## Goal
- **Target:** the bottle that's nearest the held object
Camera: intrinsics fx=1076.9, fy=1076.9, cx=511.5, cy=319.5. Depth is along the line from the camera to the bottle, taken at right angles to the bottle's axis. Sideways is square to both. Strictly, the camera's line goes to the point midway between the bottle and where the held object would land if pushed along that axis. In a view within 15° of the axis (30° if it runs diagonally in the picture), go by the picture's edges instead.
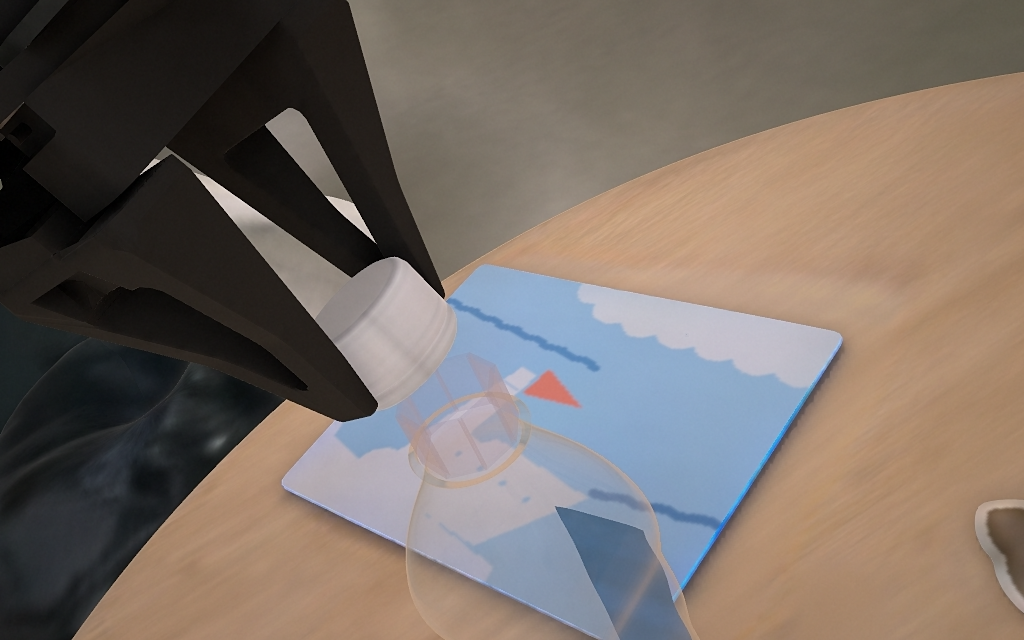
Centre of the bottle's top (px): (445, 390)
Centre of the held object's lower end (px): (412, 363)
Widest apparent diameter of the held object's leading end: 131 px
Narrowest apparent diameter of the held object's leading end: 46 px
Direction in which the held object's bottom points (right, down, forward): [0.64, 0.66, 0.39]
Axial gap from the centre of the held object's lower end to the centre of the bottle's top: 9.1 mm
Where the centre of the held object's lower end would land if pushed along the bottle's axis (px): (426, 390)
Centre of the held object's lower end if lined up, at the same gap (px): (430, 363)
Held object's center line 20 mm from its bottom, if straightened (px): (377, 300)

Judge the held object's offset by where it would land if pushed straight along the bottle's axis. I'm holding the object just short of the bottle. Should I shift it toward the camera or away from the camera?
I should shift it toward the camera.

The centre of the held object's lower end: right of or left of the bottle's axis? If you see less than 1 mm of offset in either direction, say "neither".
Left

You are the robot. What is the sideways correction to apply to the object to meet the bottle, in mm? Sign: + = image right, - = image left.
+4.0 mm

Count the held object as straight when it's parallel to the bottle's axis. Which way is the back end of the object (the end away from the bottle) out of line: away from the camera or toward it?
Away from the camera

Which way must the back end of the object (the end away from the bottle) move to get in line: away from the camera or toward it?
Toward it

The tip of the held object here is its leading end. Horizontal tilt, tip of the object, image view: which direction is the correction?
Left

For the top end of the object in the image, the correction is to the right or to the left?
right
